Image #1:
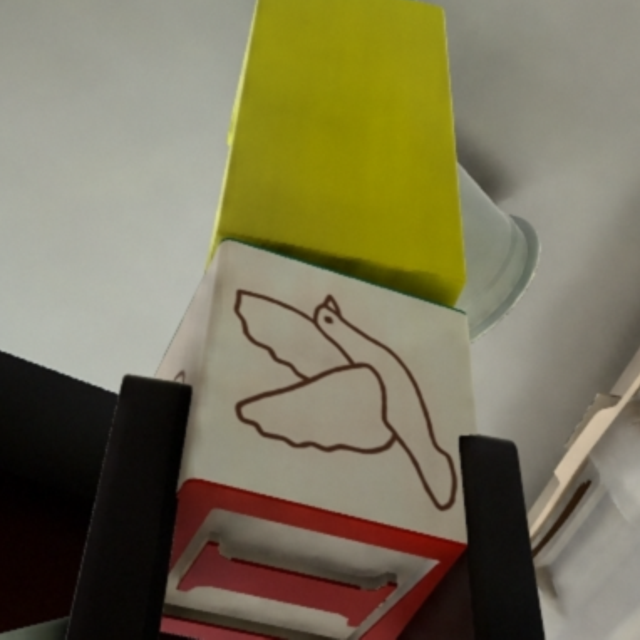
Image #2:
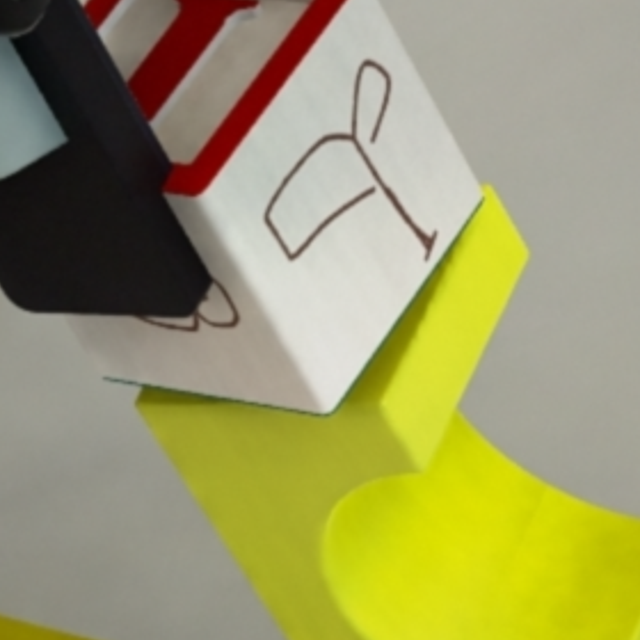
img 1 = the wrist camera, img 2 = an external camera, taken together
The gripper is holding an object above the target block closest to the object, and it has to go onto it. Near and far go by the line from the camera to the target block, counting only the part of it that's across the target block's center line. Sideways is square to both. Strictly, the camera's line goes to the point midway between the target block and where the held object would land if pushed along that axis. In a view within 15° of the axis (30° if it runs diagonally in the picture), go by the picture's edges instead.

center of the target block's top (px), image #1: (316, 339)
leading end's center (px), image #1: (301, 352)
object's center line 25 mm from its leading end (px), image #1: (289, 543)
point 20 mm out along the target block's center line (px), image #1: (308, 482)
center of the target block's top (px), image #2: (311, 291)
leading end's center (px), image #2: (293, 287)
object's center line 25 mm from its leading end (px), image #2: (184, 103)
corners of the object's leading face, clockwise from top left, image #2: (256, 163), (489, 194), (331, 419), (97, 379)
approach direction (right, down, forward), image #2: [0.39, 0.69, 0.61]
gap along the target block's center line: 2 mm
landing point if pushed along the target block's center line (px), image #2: (303, 304)
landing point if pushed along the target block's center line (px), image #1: (302, 336)
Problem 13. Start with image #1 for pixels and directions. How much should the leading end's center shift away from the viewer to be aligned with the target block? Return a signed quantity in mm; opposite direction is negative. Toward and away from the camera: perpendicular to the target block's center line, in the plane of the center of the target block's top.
0
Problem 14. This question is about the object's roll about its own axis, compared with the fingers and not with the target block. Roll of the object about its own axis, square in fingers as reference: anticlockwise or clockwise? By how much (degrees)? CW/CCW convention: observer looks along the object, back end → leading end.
clockwise, 7 deg
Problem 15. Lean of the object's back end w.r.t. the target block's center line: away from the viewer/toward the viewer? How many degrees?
0 deg
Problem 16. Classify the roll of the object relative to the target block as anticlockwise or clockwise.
clockwise
